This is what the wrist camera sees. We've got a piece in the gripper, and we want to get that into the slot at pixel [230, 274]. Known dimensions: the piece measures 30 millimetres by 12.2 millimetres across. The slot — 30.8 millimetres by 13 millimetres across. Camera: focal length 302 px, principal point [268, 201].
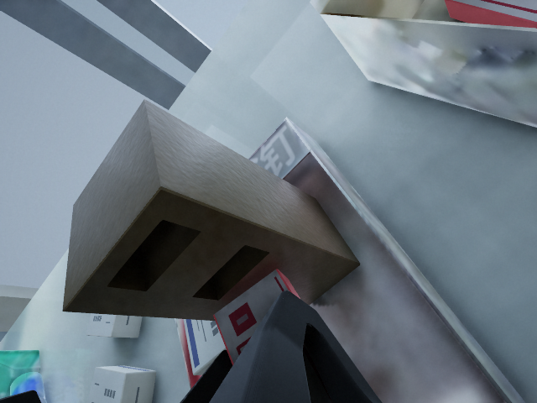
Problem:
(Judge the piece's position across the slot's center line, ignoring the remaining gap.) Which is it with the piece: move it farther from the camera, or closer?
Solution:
Move it closer to the camera, 13 mm.
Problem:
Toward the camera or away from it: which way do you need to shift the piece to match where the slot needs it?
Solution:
Toward
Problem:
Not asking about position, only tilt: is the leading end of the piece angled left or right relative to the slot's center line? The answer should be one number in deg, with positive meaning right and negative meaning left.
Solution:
-6
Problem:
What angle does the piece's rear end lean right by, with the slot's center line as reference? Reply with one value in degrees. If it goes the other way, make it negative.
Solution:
+6
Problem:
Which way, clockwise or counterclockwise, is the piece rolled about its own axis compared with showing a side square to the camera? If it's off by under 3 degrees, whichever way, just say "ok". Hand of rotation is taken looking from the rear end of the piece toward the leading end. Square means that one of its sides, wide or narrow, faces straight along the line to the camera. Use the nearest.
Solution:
Counterclockwise
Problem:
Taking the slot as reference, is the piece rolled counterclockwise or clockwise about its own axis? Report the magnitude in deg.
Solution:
20 degrees clockwise
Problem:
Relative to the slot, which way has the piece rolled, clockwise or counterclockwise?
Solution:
Clockwise
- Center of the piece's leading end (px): [251, 295]
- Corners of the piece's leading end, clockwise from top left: [212, 314], [277, 268], [287, 277], [228, 321]
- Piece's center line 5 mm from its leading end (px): [257, 306]
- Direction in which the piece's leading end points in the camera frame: [-0.45, -0.63, 0.63]
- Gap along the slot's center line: 4 mm
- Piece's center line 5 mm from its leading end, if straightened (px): [255, 307]
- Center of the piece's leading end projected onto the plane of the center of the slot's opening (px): [248, 286]
